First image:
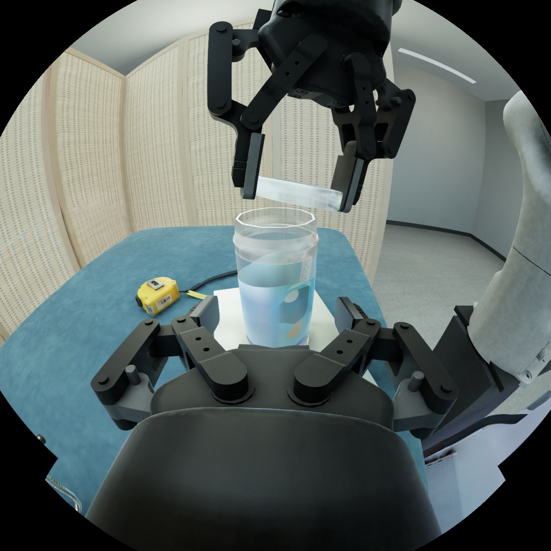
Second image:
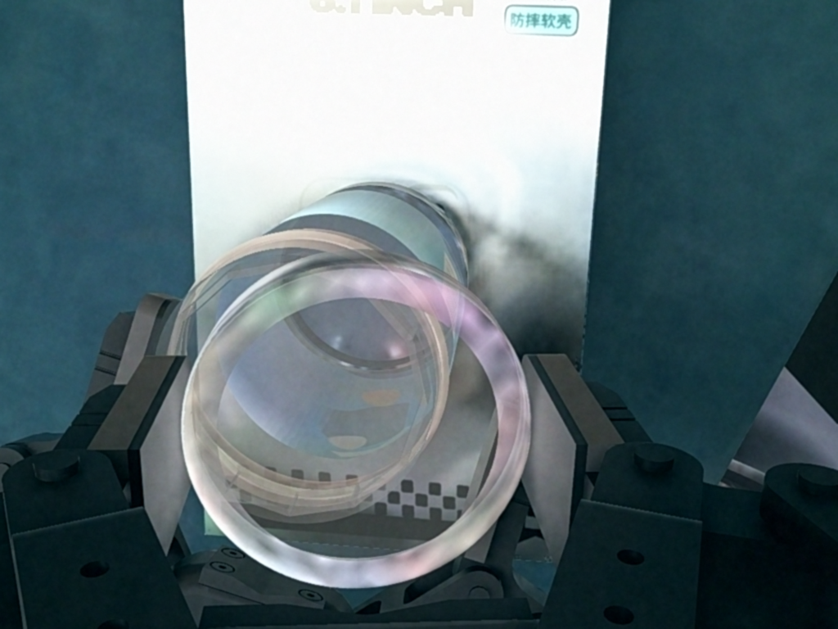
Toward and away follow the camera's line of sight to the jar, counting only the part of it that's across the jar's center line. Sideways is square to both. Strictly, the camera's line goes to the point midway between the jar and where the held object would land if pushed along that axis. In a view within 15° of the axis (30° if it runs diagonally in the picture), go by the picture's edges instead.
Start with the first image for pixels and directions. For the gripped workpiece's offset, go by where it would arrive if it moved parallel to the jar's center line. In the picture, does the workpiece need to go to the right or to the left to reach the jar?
It needs to go to the left.
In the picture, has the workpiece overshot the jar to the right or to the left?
It has overshot to the right.
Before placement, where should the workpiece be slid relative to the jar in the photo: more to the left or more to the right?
It should be slid more to the left.
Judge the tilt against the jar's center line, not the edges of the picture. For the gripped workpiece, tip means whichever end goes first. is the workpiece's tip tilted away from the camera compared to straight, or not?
no
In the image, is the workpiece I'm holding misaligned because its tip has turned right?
No
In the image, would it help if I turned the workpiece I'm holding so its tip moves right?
Yes
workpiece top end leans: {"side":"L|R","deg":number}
{"side":"R","deg":9.9}
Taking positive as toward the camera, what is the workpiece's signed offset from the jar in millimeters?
-4.7 mm
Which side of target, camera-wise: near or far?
Far.
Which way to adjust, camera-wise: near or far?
Near.
